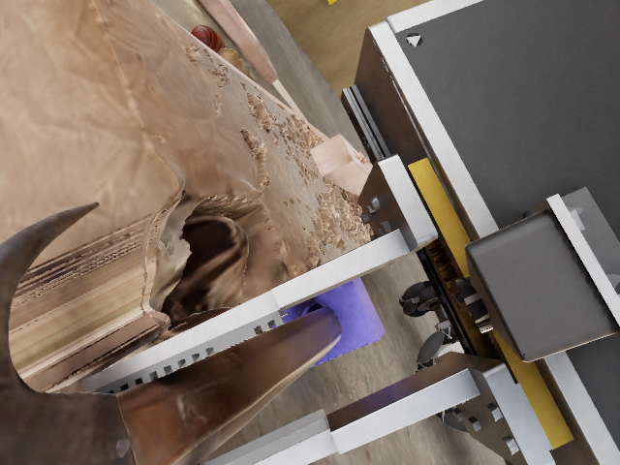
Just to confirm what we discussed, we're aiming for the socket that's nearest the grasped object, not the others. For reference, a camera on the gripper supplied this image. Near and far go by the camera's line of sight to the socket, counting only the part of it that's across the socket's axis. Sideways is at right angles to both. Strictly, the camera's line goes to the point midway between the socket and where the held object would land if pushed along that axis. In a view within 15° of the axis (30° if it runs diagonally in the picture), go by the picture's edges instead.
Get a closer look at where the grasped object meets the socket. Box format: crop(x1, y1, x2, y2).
crop(250, 270, 380, 400)
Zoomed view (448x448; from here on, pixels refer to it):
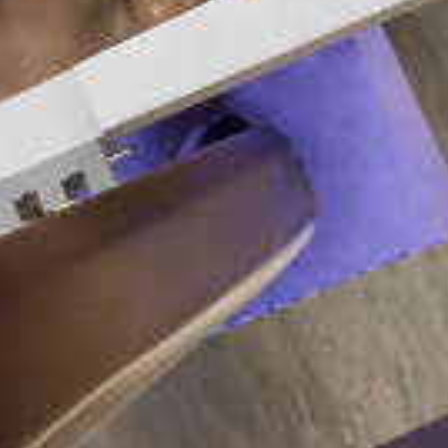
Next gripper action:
Tilt the grasped object's back end 5° further from the camera, pivoting on its leading end. Shift the grasped object 6 mm toward the top of the picture and 8 mm further from the camera. Then push it straight in.
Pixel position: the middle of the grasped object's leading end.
[269, 188]
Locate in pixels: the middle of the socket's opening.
[230, 181]
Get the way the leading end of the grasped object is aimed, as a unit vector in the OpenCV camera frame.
[0.24, 0.10, 0.97]
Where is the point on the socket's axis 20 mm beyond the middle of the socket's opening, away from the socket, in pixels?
[204, 195]
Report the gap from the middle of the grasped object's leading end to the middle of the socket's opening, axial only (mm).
2 mm
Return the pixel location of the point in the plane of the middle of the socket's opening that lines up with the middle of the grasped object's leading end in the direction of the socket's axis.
[270, 187]
